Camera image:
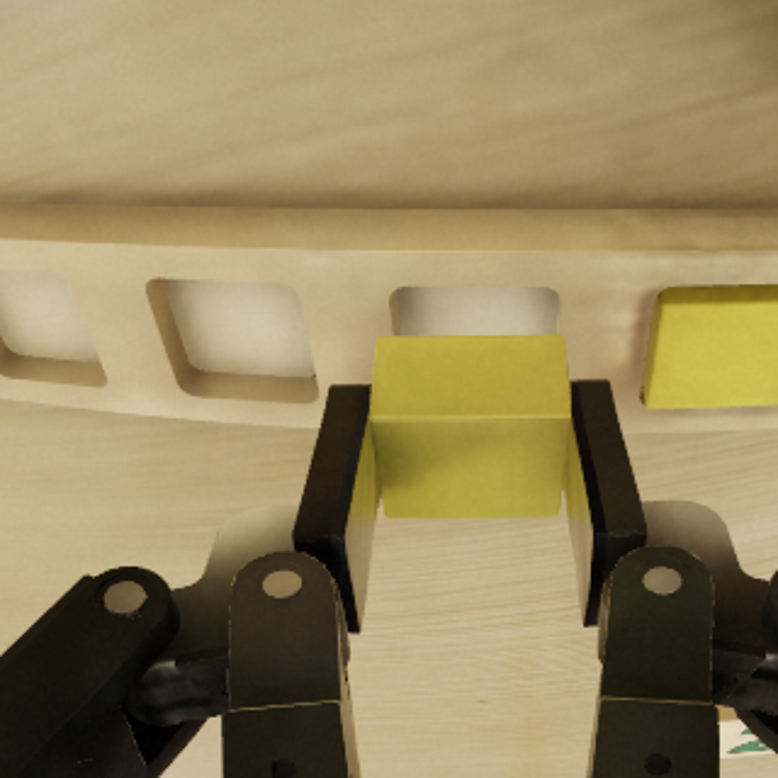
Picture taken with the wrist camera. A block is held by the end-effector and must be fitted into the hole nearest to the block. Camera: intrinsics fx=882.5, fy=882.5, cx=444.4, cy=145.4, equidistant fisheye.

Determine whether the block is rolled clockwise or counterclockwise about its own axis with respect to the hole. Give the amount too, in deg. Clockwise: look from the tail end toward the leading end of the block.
1.5° clockwise

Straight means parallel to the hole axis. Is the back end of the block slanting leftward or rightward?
It slants rightward.

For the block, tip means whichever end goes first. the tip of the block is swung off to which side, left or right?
left

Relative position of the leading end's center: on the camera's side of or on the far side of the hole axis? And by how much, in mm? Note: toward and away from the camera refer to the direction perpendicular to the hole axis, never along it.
14.5 mm to the camera's side

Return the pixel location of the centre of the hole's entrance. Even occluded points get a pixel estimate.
(476, 353)

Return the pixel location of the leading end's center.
(471, 390)

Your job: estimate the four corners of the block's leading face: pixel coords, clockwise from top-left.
(375, 332), (565, 330), (553, 438), (389, 440)

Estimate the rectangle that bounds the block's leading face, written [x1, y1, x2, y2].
[375, 330, 565, 440]

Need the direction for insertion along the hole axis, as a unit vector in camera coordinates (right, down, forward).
[0.07, -0.54, 0.84]

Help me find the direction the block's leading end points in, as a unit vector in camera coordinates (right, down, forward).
[0.01, -0.59, 0.81]

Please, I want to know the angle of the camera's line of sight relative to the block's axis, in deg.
51.7

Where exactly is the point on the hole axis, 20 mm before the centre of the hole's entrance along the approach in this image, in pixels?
(471, 428)

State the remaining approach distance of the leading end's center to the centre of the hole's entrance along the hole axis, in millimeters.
23.2 mm

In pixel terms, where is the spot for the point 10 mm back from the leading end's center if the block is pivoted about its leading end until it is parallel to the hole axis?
(467, 434)

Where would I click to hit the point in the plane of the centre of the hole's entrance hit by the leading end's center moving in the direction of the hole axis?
(477, 301)

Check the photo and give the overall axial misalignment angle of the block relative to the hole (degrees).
4.6
